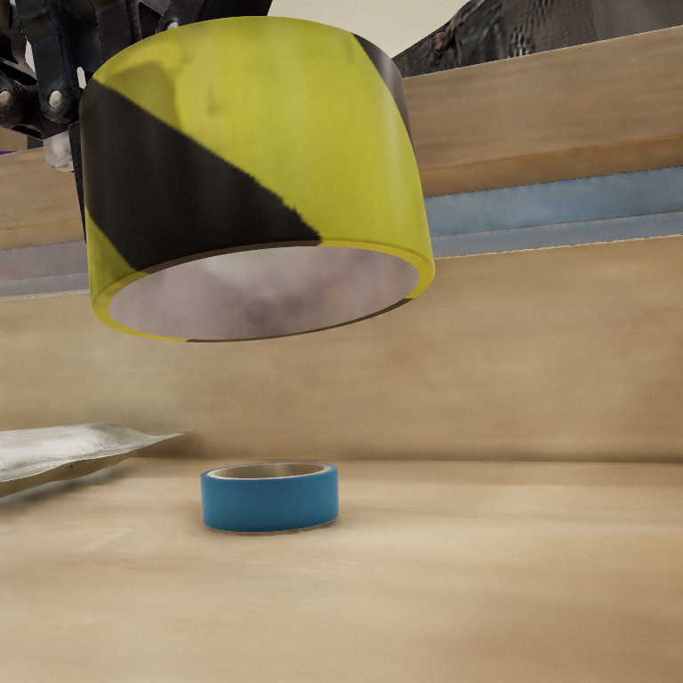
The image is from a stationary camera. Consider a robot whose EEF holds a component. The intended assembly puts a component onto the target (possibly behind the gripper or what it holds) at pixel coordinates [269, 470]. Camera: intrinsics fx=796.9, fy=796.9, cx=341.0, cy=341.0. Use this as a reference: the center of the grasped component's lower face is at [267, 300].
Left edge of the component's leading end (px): [94, 318]
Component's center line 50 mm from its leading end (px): [247, 122]
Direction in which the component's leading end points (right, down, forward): [0.13, 0.97, -0.21]
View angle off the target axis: 83 degrees
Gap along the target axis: 0.0430 m
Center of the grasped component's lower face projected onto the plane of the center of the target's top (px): [273, 469]
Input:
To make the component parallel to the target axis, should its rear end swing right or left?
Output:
Right
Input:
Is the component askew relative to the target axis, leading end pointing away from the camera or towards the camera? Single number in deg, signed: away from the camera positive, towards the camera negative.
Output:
-11
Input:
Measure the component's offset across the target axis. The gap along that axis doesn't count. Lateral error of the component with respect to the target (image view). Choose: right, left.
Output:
Right
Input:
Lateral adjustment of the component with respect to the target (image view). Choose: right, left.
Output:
Left
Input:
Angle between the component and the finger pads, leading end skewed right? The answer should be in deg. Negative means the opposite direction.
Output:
0
